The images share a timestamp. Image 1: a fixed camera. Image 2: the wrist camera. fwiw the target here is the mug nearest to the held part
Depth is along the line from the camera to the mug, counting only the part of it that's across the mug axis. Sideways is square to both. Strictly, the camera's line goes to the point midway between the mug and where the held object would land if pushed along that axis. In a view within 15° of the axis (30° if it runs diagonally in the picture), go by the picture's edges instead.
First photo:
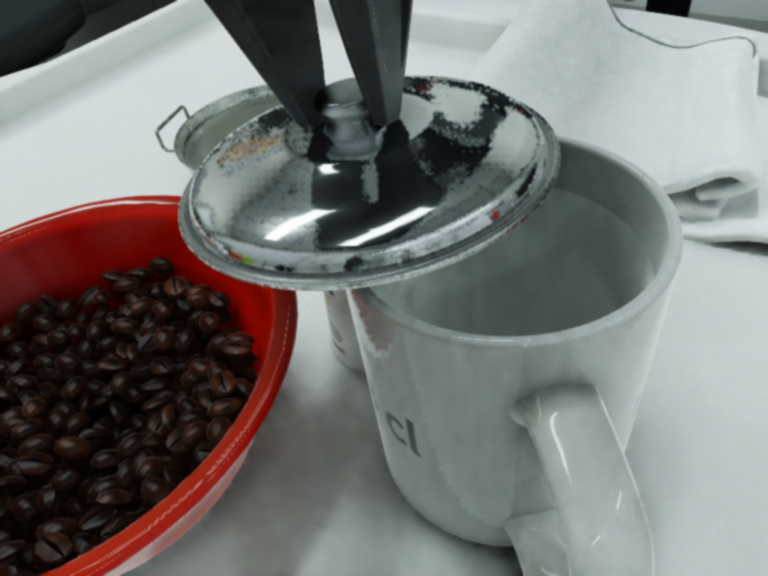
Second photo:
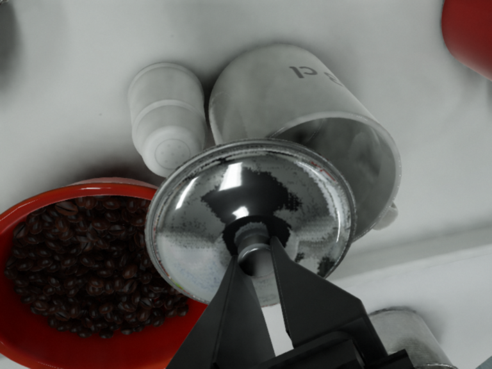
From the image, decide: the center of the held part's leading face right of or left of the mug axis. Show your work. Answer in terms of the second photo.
Leading end at (252, 231), mug at (320, 192)
Gap along the axis ≈ 7.9 mm
Pushed straight on, it lands at (249, 221)
Its miss has a component of 76.8 px left
Scale that way ≈ 2.17 px/mm
Offset = 76.8 / 2.17 = 35.4 mm
=> Left

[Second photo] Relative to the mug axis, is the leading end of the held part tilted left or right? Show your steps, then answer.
Leading end at (252, 231)
20 mm back along its center line: (258, 261)
If it were straight, that would be at (262, 261)
The difference has a component of 3.5 px left
At about 2.42 px/mm, that's 3.5 / 2.42 = 1.4 mm
Its rear end leans asin(1.4 / 20) = 4° that way, so its leading end points right
=> Right

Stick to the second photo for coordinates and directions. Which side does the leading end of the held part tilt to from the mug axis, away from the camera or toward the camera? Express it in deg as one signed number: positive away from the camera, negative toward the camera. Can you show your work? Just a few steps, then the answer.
Leading end at (252, 231)
20 mm back along its center line: (258, 261)
If it were straight, that would be at (262, 261)
The difference has a component of 1.4 px toward the camera
At about 1.78 px/mm, that's 1.4 / 1.78 = 0.8 mm
Its rear end leans asin(0.8 / 20) = 2° that way, so its leading end points away from the camera
=> 2
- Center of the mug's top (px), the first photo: (502, 214)
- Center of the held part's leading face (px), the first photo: (364, 169)
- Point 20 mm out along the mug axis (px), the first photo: (505, 141)
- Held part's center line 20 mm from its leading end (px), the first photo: (348, 93)
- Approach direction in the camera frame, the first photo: [0.11, 0.71, 0.69]
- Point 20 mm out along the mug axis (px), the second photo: (335, 218)
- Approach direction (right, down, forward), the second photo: [-0.19, -0.53, 0.82]
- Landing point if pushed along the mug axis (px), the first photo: (369, 194)
